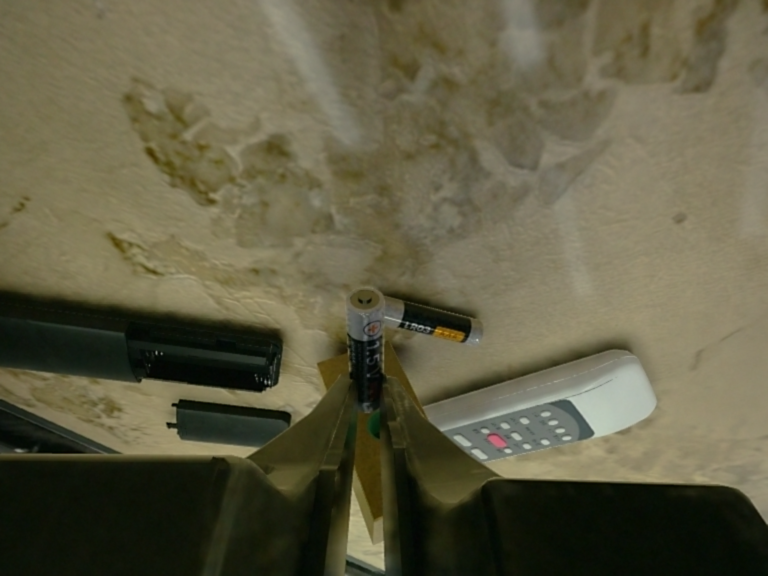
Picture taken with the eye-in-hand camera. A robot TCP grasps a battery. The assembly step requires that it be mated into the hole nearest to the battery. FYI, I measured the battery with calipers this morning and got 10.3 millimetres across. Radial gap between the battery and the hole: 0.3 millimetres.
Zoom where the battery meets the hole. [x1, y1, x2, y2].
[290, 300, 480, 490]
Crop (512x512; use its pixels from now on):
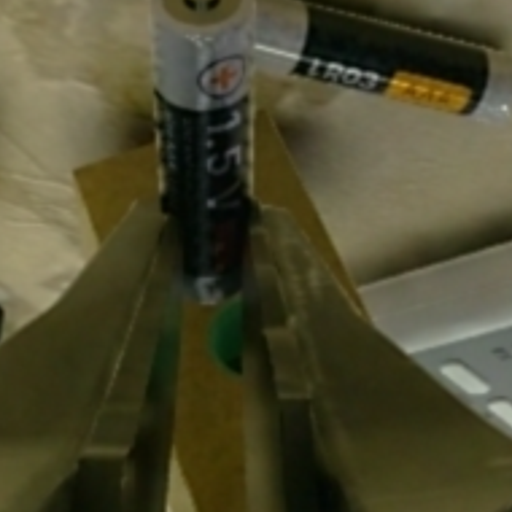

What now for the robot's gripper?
Swing the battery's rear end 7.5 degrees towards the camera, pivoting on its leading end. Move the battery 6 mm right and 2 mm away from the camera. Then push it straight in.

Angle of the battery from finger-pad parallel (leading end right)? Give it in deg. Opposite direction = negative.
1.3
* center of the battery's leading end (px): (207, 268)
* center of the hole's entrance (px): (253, 337)
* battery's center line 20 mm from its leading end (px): (205, 156)
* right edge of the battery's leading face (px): (251, 269)
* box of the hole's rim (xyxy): [212, 299, 294, 376]
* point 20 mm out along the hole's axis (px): (258, 263)
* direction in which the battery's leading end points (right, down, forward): [-0.01, 0.76, 0.65]
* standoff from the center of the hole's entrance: 23 mm
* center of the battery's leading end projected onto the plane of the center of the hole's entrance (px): (207, 353)
